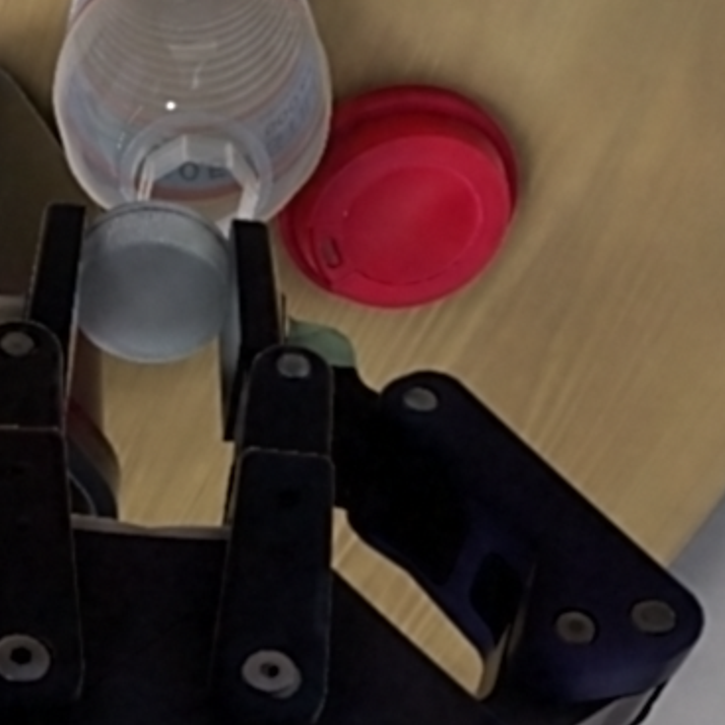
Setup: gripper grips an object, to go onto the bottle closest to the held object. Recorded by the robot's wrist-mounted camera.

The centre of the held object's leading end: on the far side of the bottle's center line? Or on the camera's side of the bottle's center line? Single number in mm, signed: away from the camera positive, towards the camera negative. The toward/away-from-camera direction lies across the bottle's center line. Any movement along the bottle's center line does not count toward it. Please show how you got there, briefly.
Leading end at [152, 265], bottle at [197, 207]
Gap along the axis ≈ 16.4 mm
Pushed straight on, it lands at [154, 218]
Its miss has a component of 10.6 px away from the camera
Scale that way ≈ 4.33 px/mm
Offset = 10.6 / 4.33 = 2.4 mm
=> +2.4
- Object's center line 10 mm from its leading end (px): [151, 297]
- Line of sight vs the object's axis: 35°
